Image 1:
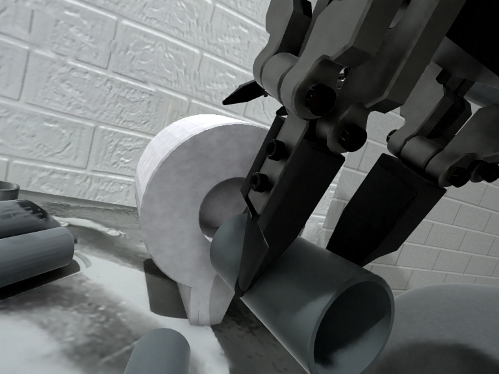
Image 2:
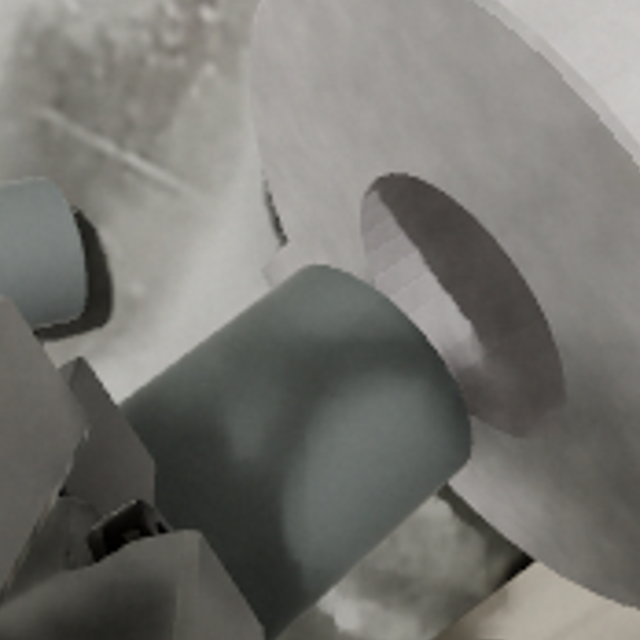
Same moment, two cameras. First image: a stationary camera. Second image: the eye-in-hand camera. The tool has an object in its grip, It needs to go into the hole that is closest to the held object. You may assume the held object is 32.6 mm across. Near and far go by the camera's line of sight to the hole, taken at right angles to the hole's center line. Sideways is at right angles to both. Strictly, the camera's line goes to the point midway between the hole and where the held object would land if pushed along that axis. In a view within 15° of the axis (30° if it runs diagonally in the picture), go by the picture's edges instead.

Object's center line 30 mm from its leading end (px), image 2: (197, 519)
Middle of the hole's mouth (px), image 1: (235, 213)
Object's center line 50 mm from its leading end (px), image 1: (312, 299)
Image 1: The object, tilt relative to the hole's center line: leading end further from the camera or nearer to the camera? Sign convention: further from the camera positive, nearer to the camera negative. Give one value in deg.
2
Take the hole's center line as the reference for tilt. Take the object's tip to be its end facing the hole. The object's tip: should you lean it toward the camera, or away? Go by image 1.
toward
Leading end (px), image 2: (375, 371)
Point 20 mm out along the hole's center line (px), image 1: (252, 230)
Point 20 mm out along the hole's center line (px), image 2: (315, 403)
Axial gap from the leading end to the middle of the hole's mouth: 0.70 cm
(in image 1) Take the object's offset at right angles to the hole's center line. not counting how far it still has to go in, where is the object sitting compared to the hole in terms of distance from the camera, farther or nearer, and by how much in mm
farther, 12.1 mm
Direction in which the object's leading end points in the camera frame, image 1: [-0.47, -0.16, 0.87]
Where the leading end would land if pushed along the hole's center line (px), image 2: (418, 342)
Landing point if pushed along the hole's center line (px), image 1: (237, 240)
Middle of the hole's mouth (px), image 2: (454, 311)
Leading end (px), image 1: (242, 247)
